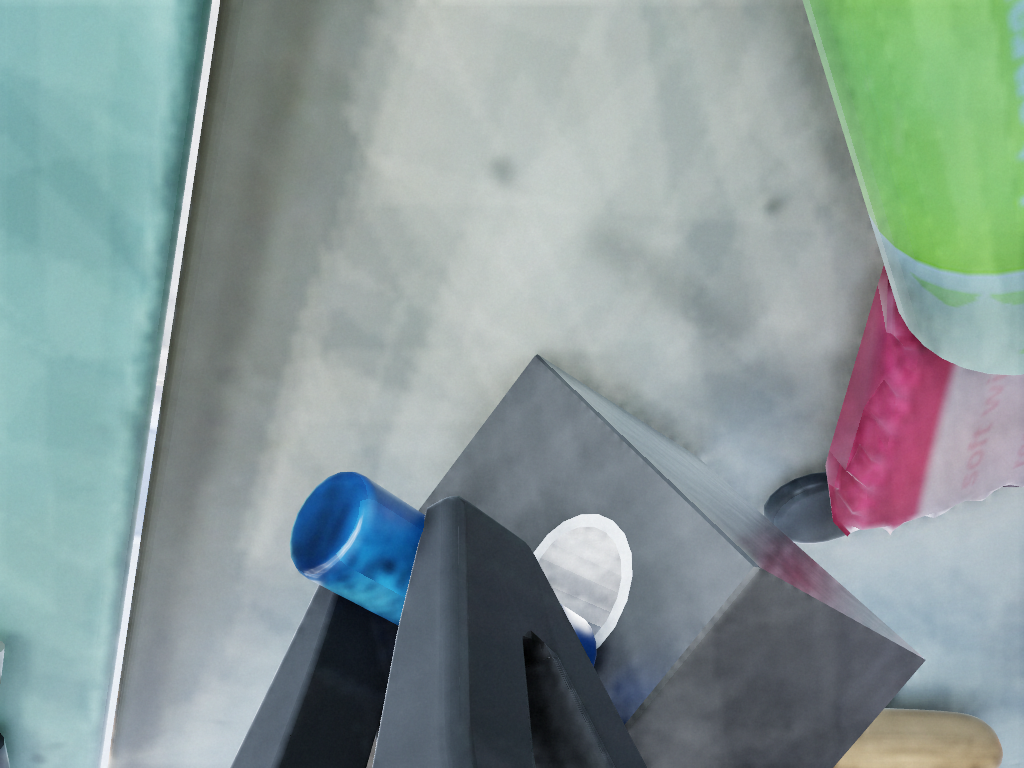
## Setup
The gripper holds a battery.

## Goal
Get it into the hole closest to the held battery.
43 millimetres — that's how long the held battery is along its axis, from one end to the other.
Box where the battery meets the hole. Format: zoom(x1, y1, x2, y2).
zoom(210, 308, 670, 768)
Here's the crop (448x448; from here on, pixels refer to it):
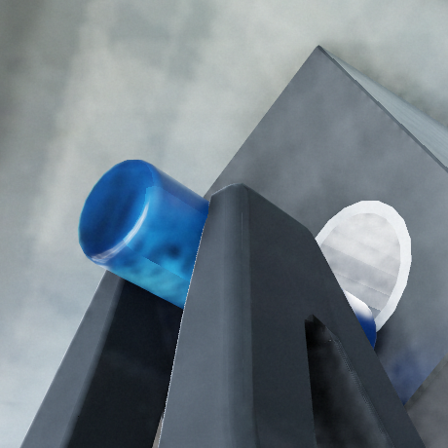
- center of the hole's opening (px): (352, 272)
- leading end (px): (345, 342)
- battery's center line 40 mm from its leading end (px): (128, 221)
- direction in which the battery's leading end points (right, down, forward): [0.55, 0.48, 0.68]
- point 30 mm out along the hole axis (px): (180, 196)
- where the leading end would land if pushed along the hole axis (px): (355, 346)
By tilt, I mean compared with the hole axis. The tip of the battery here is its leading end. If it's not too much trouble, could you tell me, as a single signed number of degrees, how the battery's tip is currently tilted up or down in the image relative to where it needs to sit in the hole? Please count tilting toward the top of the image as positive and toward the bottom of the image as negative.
-6°
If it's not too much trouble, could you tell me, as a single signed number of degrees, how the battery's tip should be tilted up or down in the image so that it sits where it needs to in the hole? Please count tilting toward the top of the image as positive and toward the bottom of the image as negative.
+6°
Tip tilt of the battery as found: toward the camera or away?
As found, the tip is tilted 7° away from the camera.
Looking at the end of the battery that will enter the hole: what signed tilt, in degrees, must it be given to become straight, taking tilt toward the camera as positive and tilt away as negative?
7°
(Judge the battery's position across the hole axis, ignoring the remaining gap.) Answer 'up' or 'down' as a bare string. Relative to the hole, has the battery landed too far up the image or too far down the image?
down
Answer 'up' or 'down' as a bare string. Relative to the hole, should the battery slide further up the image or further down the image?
up
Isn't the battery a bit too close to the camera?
Yes
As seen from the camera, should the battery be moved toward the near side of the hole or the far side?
far
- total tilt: 9 degrees
